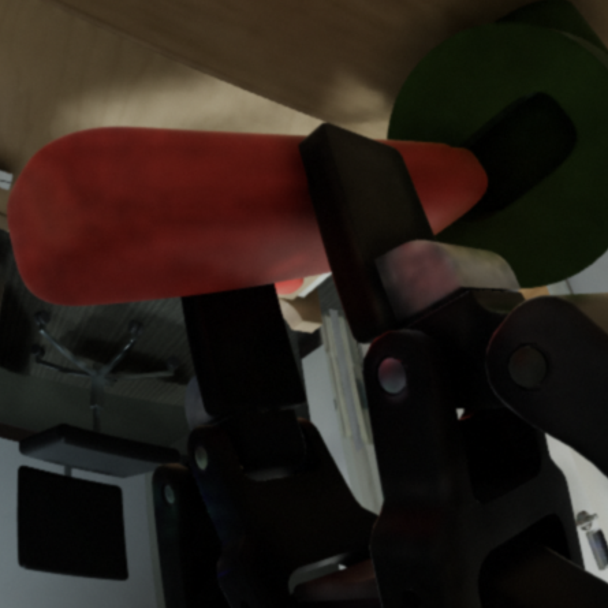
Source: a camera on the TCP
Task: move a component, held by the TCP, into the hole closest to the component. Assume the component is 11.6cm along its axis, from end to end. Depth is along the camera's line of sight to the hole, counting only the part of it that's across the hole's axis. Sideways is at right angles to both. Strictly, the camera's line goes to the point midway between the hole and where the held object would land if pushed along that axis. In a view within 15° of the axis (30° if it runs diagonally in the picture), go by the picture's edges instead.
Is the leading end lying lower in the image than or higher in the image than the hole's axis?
lower
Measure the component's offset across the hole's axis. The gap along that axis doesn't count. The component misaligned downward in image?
Yes
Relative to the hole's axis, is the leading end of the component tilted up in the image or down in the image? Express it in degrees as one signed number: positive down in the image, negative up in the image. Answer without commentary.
9
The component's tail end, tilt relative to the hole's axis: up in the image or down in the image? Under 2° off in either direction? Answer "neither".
up
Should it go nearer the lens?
Yes
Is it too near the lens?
No
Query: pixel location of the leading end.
x=428, y=203
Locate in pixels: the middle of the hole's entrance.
x=502, y=160
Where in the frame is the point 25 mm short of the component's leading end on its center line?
x=381, y=207
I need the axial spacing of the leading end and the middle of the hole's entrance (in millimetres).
6.1
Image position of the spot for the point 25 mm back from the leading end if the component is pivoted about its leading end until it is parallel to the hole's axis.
x=382, y=223
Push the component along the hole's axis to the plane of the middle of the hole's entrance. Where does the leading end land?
x=437, y=198
